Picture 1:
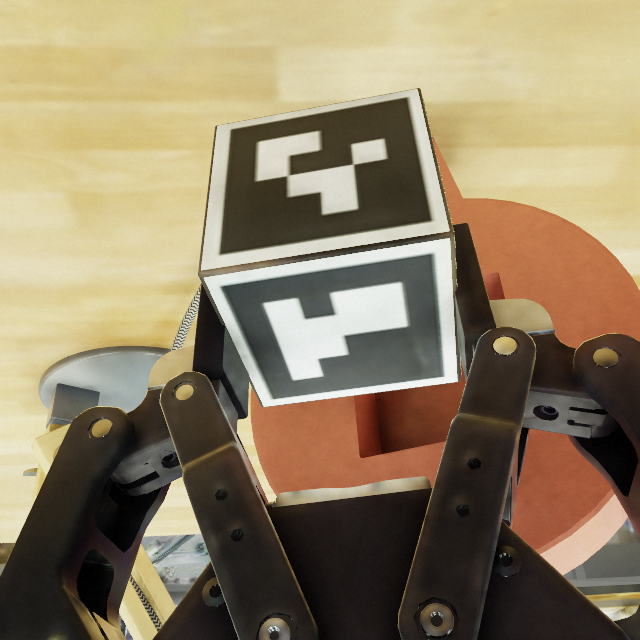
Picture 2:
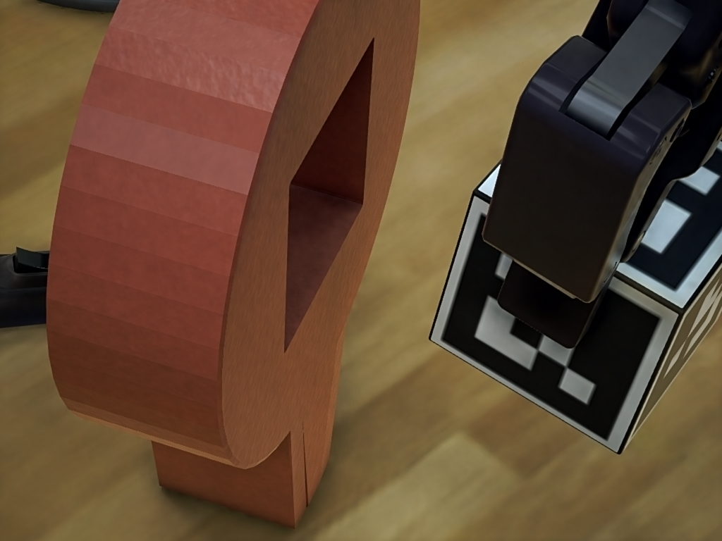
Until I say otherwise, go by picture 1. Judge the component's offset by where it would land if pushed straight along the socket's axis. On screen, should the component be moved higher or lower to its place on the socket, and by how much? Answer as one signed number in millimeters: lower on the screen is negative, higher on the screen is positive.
+2.1 mm
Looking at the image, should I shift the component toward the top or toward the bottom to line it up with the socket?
Shift it toward the top of the image.
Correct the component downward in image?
No
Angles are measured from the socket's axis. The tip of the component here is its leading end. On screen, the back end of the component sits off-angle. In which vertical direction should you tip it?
Down
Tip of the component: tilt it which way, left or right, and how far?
12° to the right
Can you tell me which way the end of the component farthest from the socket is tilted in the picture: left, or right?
Right
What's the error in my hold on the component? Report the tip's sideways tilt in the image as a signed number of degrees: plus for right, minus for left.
-12°
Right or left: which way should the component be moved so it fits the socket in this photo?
right
